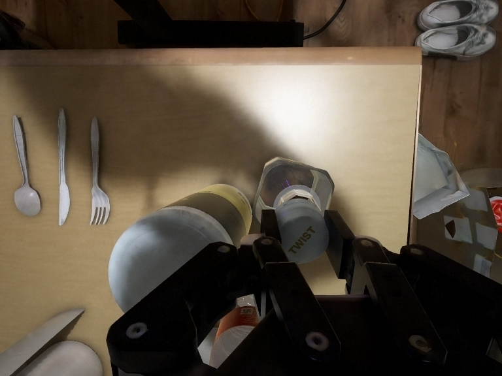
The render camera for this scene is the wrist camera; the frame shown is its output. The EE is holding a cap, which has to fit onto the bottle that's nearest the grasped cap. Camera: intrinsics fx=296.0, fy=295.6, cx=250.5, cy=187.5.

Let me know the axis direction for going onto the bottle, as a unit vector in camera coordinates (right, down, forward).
[0.07, -0.11, 0.99]

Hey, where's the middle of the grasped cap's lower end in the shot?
[295, 222]

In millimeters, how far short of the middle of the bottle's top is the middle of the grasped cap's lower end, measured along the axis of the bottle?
Can't tell exactly from nearly end-on: roughly 0 to 10 mm. A side view would help.

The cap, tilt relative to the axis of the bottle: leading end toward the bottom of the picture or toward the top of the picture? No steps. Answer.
Up

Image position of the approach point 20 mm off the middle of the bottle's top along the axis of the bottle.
[302, 221]

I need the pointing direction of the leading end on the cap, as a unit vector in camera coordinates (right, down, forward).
[-0.02, -0.33, 0.94]

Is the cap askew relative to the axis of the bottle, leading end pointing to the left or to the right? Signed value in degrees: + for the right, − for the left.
-5

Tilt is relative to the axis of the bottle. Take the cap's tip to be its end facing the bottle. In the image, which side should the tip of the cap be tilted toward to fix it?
Right

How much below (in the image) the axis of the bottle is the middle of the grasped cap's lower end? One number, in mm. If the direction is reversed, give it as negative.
+4

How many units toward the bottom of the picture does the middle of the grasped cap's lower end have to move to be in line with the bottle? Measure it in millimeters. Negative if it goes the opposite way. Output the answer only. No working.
-4

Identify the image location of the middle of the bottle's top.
[299, 213]

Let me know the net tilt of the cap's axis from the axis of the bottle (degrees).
14
